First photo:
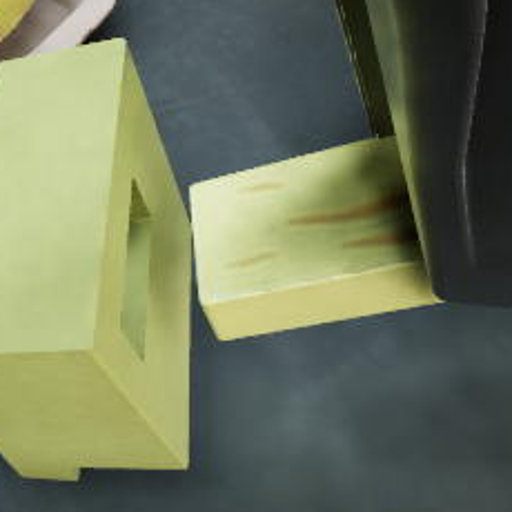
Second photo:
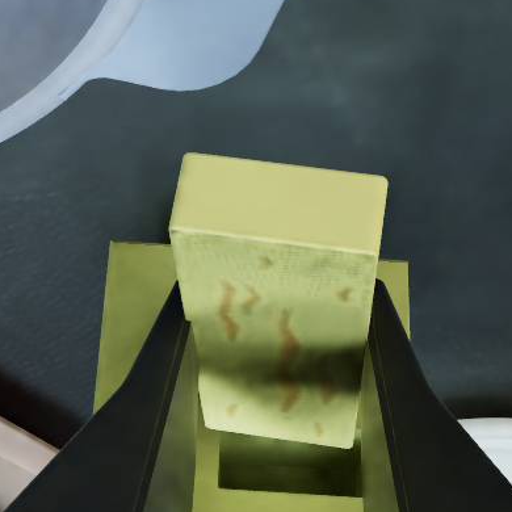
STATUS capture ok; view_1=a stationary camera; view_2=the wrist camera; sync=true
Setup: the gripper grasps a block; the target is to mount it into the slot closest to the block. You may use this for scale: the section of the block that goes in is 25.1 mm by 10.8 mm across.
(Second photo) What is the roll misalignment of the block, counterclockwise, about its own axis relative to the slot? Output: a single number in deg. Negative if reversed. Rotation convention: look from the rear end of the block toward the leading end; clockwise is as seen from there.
-7.0

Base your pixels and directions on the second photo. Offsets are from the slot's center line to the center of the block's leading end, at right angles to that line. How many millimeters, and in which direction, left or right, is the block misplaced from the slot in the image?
4.6 mm, left

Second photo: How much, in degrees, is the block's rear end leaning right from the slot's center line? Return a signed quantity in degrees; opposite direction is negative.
-5.0

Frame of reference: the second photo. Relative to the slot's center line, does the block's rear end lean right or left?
left

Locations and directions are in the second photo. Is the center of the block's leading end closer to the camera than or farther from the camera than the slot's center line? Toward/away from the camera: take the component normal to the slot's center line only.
farther

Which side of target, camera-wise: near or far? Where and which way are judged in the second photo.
Far.

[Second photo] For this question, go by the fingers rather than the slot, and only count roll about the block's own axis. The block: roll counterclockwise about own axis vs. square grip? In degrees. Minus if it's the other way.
-7.6

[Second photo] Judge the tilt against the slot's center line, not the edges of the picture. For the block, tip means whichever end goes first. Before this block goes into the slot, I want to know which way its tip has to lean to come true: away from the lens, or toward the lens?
Toward the lens
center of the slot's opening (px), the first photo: (138, 266)
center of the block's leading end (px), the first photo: (201, 259)
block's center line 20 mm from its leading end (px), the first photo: (328, 231)
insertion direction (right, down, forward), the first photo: [-0.95, 0.10, 0.29]
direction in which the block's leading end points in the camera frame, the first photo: [-0.93, 0.23, 0.29]
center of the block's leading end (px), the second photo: (282, 409)
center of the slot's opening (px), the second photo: (296, 458)
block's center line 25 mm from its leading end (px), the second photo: (281, 355)
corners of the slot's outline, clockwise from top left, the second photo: (220, 419), (372, 429), (373, 498), (217, 488)
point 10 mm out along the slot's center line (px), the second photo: (303, 437)
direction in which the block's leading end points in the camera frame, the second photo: [0.04, 0.45, 0.89]
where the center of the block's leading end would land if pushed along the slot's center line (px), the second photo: (277, 429)
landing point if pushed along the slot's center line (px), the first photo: (147, 264)

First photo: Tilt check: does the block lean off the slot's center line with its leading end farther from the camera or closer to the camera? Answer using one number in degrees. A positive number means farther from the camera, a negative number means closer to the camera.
0.4
